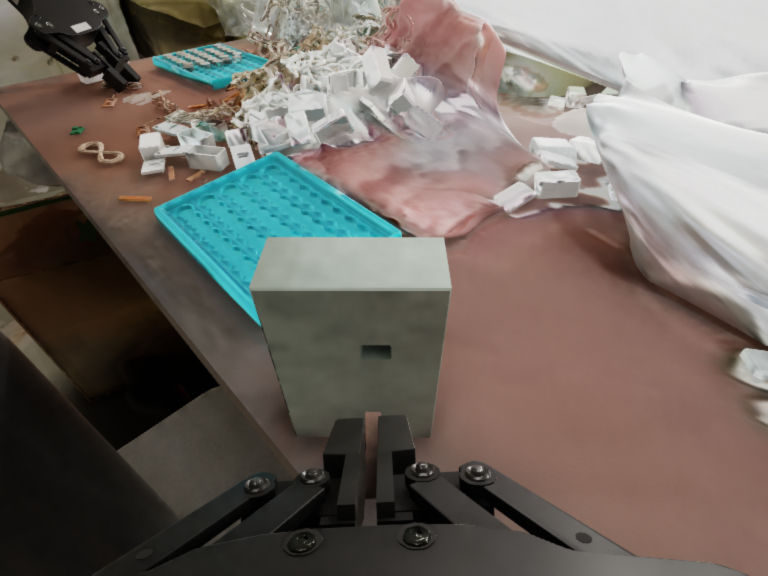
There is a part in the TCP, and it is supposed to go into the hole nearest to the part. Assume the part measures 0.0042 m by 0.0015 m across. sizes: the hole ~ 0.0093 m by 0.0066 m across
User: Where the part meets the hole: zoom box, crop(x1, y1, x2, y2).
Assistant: crop(240, 280, 510, 550)
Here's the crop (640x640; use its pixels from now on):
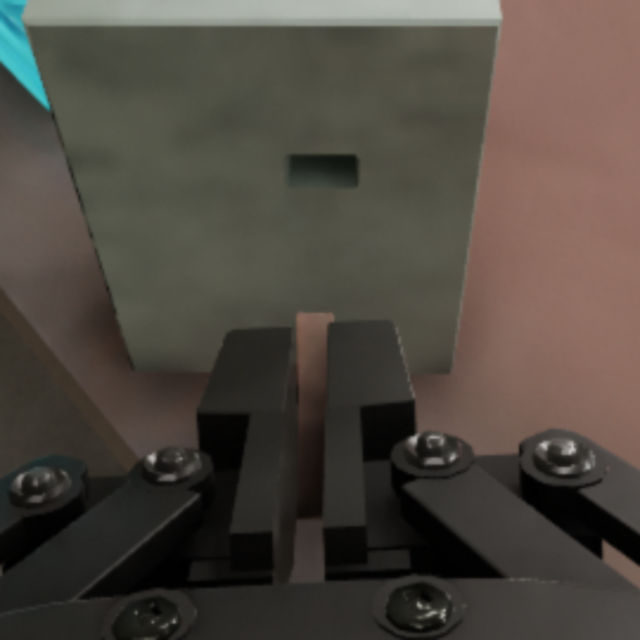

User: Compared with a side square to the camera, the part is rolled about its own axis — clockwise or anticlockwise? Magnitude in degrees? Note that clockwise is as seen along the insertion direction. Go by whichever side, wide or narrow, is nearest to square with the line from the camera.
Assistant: clockwise, 6°

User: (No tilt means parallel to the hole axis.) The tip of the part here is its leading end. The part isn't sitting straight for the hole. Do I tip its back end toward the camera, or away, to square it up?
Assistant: Toward

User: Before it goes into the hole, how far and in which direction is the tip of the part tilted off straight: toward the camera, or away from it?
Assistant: 11° toward the camera

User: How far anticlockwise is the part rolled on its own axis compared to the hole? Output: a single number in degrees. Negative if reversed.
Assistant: -7

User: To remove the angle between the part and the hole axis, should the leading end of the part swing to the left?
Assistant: no

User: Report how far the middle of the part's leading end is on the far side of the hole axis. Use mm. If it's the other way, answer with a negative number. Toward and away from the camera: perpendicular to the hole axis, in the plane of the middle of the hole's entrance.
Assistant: 7

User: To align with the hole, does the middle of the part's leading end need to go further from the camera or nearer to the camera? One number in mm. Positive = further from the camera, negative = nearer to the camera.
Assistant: -7

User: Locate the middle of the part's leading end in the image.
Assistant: [314, 314]

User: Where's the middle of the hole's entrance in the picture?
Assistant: [321, 171]

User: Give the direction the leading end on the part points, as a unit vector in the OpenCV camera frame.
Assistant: [-0.02, -0.81, 0.59]

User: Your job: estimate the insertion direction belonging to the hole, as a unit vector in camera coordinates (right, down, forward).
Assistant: [0.01, -0.68, 0.73]

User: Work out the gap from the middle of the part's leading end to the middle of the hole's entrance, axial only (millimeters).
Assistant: 15 mm

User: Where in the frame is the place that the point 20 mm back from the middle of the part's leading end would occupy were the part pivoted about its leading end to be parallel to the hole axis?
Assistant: [308, 491]

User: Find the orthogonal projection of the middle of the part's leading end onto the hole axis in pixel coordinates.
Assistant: [317, 280]

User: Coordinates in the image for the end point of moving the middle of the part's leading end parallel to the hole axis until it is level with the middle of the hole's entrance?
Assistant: [318, 207]
